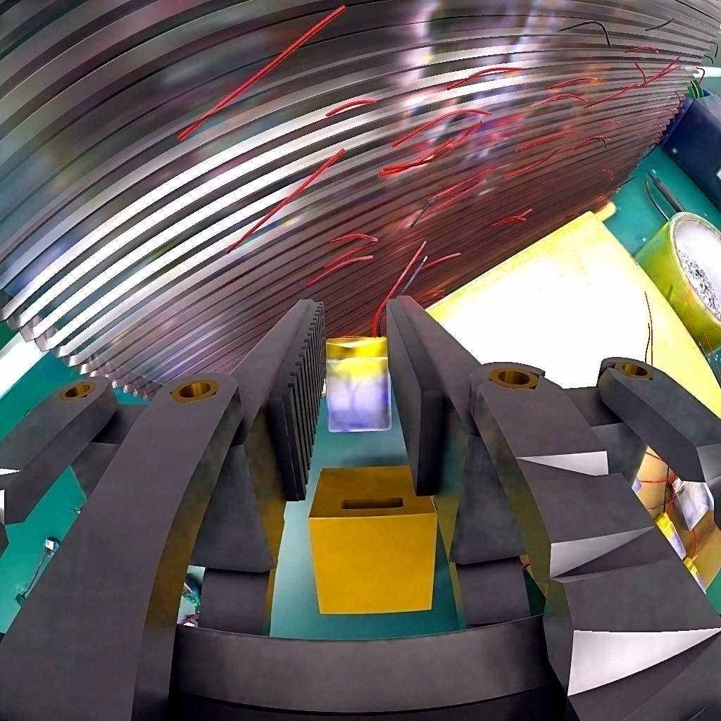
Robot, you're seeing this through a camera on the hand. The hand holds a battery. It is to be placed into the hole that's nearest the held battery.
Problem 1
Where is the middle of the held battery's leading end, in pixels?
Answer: (359, 429)
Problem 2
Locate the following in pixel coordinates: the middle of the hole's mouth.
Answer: (372, 503)
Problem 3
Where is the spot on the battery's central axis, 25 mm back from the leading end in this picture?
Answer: (356, 351)
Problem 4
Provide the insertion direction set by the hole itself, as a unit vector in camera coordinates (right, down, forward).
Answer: [0.04, 0.99, 0.12]
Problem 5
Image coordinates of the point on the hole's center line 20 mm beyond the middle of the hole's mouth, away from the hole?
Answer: (370, 450)
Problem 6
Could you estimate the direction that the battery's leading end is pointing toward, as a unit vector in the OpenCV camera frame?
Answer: [0.04, 0.99, 0.11]
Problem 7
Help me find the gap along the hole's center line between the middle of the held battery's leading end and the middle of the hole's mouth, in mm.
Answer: 28.1 mm
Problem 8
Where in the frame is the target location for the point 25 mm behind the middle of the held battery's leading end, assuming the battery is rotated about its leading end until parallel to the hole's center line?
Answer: (356, 351)
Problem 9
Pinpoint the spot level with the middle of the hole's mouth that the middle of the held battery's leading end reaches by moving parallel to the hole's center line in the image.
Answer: (363, 506)
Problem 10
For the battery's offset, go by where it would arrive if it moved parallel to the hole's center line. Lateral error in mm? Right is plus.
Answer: -3.1 mm
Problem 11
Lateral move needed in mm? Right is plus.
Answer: 3.1 mm
